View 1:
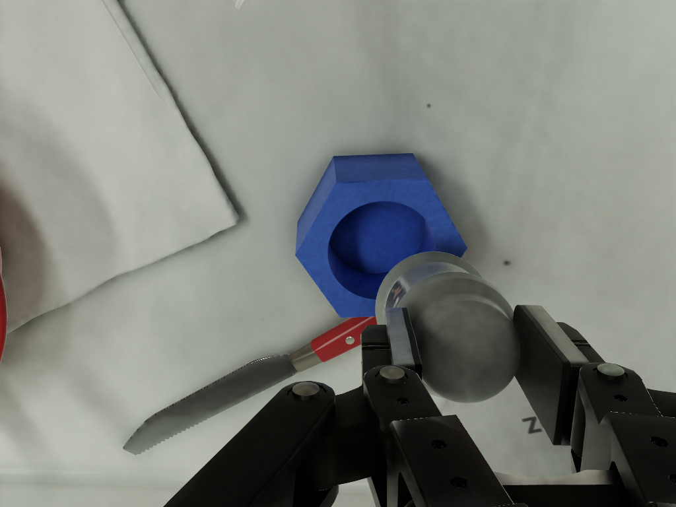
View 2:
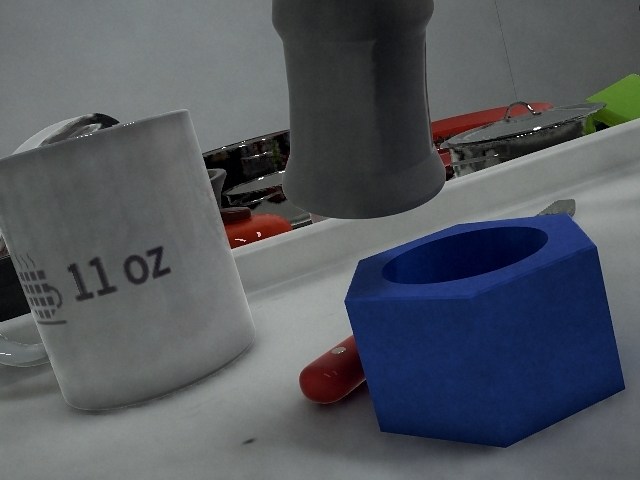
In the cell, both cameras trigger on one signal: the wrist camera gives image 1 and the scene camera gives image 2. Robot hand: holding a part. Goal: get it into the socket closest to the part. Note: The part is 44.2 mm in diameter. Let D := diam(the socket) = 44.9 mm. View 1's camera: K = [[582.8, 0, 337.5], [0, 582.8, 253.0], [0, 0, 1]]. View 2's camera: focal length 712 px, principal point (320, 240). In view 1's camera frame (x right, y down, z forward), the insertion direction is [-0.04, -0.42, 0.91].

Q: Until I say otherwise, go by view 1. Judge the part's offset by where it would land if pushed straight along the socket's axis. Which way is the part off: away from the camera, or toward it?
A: away
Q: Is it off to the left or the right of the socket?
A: right
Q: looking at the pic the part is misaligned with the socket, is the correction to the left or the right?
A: to the left
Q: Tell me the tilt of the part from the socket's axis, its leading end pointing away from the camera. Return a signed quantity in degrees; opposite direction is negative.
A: 20
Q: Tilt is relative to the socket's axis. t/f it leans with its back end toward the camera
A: true
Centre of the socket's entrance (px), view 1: (381, 252)
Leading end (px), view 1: (432, 308)
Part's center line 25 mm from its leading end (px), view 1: (442, 321)
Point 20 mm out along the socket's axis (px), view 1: (387, 274)
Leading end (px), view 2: (363, 182)
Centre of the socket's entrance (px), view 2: (462, 253)
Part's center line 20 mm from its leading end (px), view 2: (358, 112)
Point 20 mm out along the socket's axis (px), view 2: (445, 182)
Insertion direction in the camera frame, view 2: [0.27, 0.94, 0.20]
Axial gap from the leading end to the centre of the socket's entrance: 24.9 mm
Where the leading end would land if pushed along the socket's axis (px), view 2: (386, 267)
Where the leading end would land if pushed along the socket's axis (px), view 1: (421, 278)
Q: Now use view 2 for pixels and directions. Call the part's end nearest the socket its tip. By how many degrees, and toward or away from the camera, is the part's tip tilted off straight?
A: 17 degrees, away from the camera.
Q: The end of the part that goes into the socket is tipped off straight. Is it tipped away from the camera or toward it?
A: away
